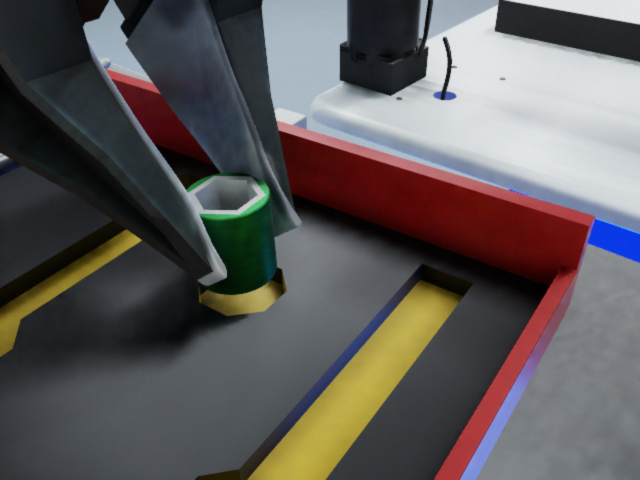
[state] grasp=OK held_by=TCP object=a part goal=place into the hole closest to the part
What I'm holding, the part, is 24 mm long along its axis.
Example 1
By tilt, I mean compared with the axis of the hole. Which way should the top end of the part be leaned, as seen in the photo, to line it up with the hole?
Right

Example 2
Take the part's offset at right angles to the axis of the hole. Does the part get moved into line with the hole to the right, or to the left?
right

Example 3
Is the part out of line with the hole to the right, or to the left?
left

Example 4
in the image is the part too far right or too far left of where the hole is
too far left

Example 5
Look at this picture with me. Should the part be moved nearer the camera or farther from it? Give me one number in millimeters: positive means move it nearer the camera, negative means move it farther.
-2.6 mm
